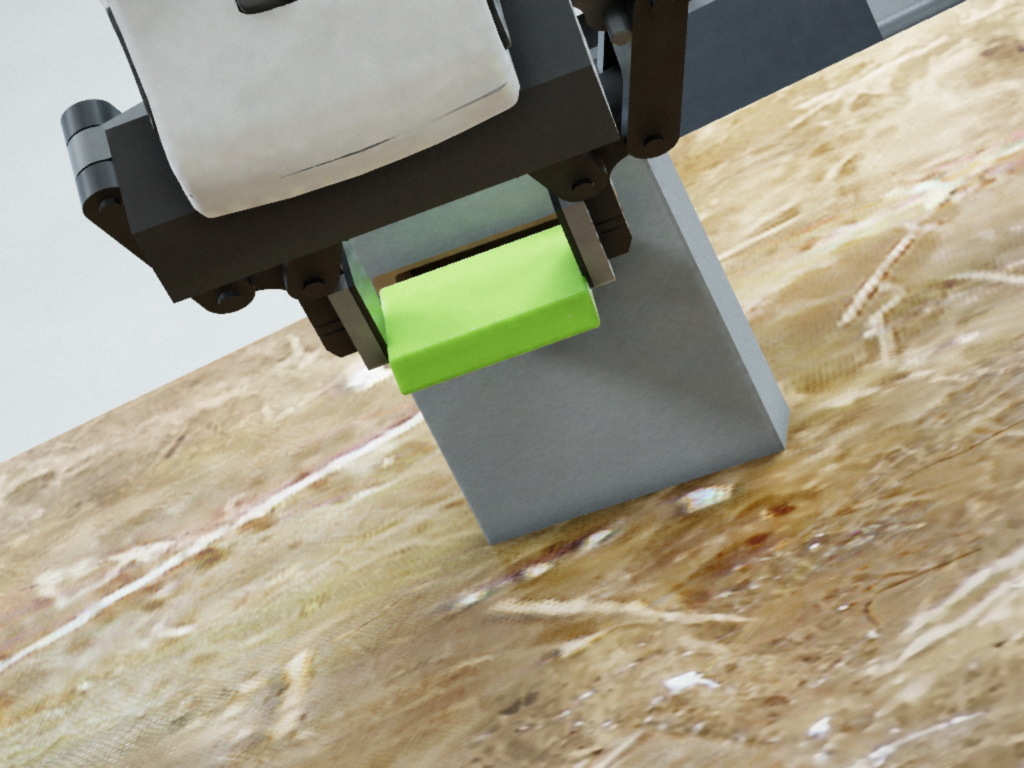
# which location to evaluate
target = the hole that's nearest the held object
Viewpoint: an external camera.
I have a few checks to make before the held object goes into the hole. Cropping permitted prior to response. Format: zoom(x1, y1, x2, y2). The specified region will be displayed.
zoom(300, 80, 700, 480)
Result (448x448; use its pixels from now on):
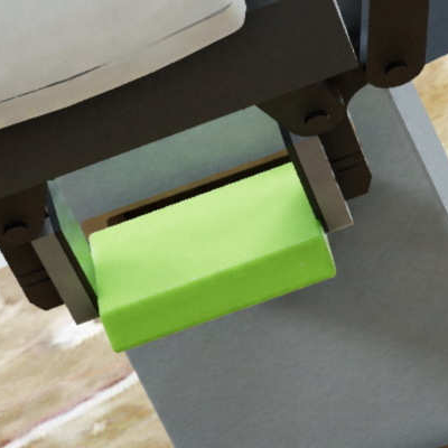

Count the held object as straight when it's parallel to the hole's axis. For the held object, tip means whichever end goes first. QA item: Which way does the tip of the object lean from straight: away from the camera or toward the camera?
The tip leans 11° away from the camera.

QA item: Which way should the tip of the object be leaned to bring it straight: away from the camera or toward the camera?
The tip should be leaned 11° toward the camera.

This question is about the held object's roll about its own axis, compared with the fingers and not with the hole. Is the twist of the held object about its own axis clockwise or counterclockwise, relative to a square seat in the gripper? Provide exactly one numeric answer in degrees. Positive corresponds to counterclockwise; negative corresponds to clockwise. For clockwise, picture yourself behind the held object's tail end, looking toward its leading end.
0

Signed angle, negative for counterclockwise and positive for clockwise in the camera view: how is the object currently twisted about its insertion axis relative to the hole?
5°

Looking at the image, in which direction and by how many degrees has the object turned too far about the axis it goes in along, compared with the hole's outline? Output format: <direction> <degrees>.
clockwise 5

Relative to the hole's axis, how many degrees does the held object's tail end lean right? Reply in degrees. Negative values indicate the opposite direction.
+9

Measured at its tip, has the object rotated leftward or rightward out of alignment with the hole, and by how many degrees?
Leftward, 9°

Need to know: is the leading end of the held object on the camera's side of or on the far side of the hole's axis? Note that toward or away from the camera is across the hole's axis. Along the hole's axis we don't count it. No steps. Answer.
Camera's side

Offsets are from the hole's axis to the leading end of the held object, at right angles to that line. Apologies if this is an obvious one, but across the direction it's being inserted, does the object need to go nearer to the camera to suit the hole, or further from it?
further
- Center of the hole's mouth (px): (221, 205)
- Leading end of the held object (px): (202, 215)
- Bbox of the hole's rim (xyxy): [104, 144, 340, 265]
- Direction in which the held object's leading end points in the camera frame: [-0.07, -0.36, 0.93]
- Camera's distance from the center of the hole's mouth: 92.8 cm
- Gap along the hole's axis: 11.6 mm
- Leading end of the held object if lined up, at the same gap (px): (214, 230)
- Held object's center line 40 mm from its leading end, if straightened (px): (175, 306)
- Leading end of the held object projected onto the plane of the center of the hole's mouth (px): (209, 190)
